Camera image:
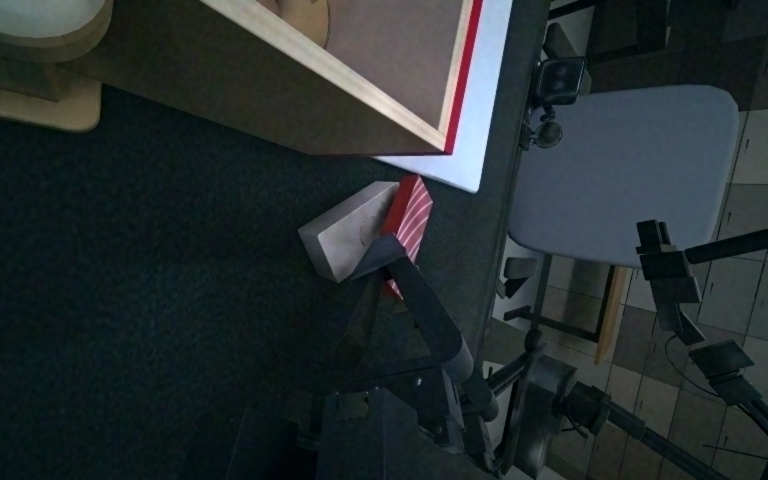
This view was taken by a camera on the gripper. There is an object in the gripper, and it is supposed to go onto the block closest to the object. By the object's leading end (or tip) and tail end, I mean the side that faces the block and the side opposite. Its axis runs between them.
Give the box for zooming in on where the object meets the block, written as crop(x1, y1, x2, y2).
crop(310, 150, 500, 340)
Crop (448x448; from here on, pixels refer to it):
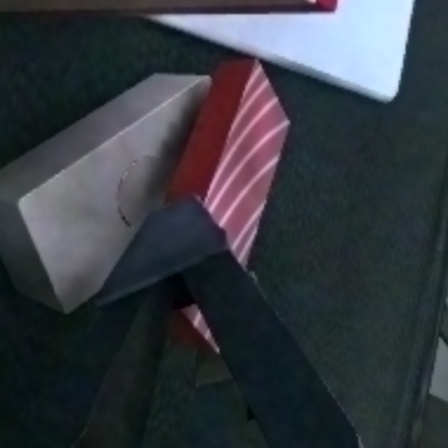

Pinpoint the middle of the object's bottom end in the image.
(201, 194)

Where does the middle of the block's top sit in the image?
(144, 190)

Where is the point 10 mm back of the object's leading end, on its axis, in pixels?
(236, 192)

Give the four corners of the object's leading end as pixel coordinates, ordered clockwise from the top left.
(220, 60), (254, 124), (179, 349), (127, 292)

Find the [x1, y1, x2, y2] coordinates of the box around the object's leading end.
[127, 60, 254, 349]

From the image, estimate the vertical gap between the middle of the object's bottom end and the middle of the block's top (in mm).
17.7

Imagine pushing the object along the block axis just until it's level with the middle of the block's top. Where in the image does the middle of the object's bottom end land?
(154, 185)

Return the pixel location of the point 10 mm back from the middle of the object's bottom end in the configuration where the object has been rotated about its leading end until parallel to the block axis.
(231, 200)

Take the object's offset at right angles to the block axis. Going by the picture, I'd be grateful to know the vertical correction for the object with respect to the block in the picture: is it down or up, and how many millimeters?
Down, 1.9 mm

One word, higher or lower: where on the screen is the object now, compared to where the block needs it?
higher

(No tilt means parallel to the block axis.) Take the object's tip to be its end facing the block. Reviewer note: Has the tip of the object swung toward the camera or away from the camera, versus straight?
The tip has swung 10° toward the camera.

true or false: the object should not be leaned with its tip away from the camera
false

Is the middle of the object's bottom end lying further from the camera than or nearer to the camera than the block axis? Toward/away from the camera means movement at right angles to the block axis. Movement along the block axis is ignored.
Further

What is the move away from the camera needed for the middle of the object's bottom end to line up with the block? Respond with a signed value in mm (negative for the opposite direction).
-3.1

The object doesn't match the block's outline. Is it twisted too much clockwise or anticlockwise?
anticlockwise

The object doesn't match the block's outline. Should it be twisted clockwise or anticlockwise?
clockwise

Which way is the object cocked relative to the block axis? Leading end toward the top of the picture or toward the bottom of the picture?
Down
